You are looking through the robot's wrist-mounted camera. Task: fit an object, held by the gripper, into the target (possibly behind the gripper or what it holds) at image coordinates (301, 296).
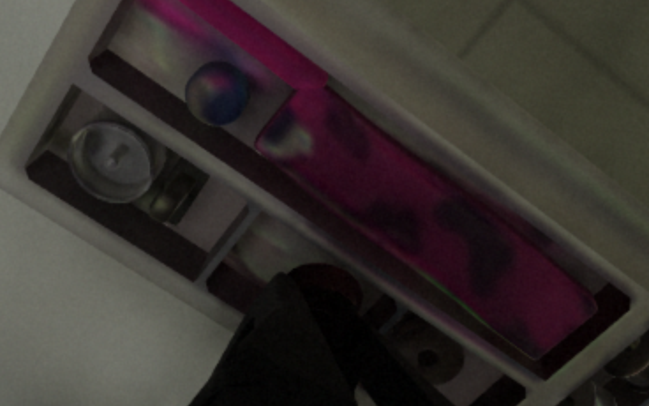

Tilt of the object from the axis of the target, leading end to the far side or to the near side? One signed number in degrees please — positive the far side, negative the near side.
-10.7
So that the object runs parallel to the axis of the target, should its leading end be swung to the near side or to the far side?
Far side
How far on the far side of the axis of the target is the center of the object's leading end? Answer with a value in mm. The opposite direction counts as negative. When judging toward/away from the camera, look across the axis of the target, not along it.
-5.9
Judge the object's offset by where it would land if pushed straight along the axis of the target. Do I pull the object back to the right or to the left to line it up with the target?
left
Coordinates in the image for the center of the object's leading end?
(321,293)
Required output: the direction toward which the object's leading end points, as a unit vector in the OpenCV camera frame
[0.09, -0.61, 0.79]
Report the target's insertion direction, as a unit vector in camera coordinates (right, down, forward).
[0.06, -0.45, 0.89]
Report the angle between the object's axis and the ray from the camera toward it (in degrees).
45.8
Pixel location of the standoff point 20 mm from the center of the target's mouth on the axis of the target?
(289,345)
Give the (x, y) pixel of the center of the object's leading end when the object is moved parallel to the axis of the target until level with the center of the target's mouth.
(323,281)
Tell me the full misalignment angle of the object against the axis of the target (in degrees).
10.7
